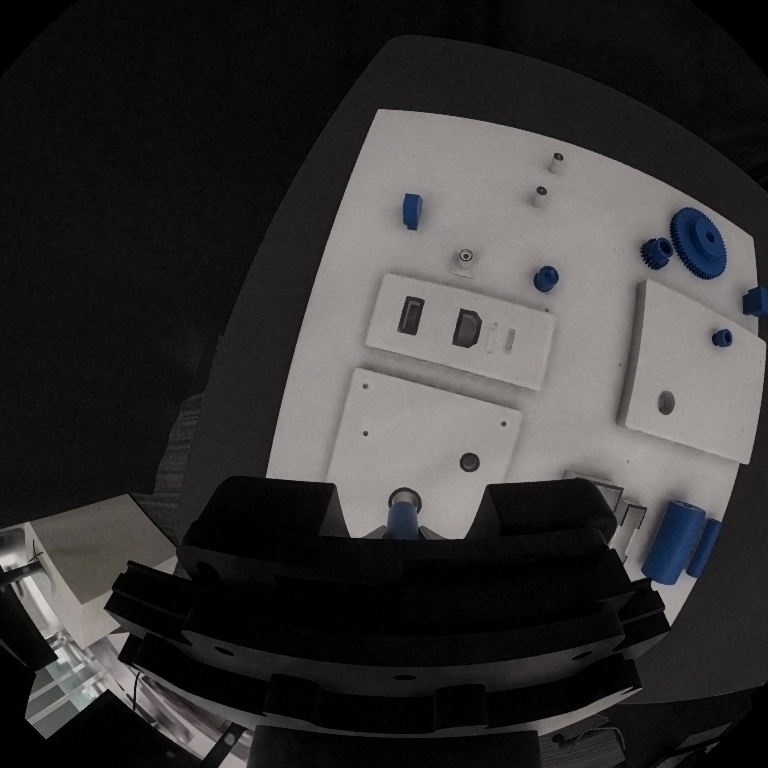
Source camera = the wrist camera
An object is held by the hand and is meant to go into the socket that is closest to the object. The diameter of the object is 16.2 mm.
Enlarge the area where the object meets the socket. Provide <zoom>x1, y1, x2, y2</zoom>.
<zoom>340, 460, 440, 560</zoom>
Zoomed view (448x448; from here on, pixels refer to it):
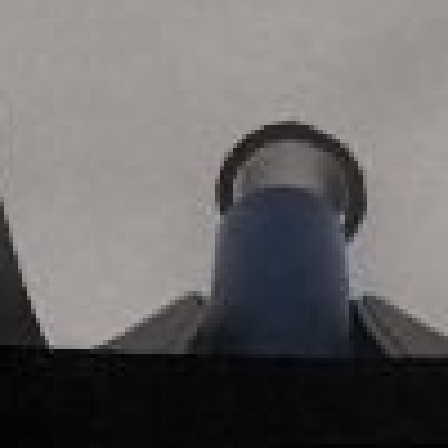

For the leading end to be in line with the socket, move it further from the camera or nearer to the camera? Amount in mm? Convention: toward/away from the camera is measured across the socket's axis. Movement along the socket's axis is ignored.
3.9 mm further

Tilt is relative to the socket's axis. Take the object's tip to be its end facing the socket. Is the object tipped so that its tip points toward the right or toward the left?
Its tip points toward the left.

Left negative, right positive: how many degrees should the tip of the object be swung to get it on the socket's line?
7.0°

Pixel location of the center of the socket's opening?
(291, 196)

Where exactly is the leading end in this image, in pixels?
(280, 242)

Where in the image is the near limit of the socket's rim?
(310, 143)

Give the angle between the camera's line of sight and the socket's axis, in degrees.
19.7

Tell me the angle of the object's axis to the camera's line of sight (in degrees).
21.7

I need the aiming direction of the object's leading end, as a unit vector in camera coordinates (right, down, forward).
[0.05, 0.01, 1.00]

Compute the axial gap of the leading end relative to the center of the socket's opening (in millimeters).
29.1

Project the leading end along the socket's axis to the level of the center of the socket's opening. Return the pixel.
(304, 174)

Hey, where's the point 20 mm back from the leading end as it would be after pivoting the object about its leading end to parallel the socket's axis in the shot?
(258, 302)
